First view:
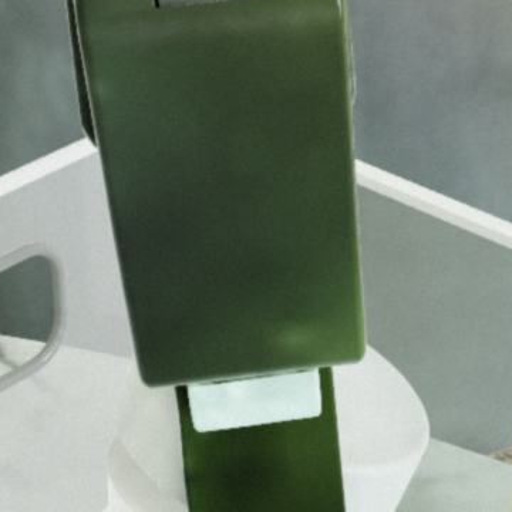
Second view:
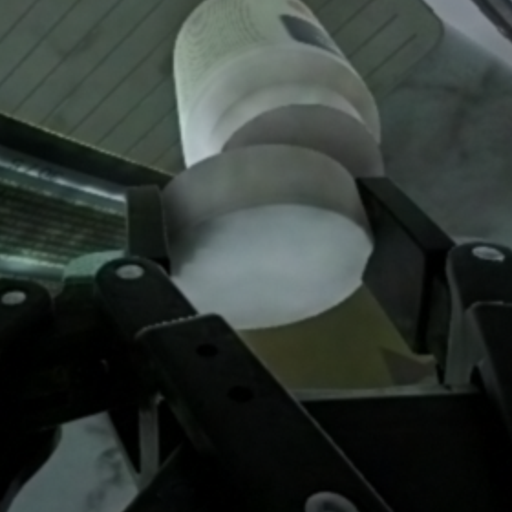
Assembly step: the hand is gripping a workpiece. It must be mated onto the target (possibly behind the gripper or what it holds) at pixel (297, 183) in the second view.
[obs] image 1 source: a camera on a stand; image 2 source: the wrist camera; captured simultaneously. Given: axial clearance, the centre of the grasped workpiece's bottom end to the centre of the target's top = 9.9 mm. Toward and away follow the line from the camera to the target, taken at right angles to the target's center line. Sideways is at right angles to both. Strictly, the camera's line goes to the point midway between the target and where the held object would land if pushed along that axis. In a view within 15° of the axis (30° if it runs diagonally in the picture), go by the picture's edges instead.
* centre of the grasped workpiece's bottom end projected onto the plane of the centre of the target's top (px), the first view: (253, 503)
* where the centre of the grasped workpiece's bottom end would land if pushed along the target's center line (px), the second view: (247, 193)
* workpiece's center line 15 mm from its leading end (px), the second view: (264, 270)
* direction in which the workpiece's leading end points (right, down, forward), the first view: [-0.38, 0.84, 0.38]
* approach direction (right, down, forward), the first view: [-0.04, 0.87, 0.49]
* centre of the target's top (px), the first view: (232, 459)
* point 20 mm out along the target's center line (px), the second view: (314, 228)
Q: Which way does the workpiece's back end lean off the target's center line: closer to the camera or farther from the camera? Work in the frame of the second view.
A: farther
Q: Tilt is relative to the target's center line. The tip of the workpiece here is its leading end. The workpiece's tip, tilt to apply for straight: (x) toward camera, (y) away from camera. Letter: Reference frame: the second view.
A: y
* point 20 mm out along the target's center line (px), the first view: (234, 358)
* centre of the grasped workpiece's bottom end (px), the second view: (253, 215)
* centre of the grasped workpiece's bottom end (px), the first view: (254, 453)
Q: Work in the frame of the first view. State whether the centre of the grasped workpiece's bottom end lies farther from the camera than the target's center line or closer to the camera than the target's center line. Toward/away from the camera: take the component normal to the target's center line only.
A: closer
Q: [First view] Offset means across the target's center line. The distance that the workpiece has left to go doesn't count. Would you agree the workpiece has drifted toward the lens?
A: Yes
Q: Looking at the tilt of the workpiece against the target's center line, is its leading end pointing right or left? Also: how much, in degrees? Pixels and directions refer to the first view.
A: left, 19.9°
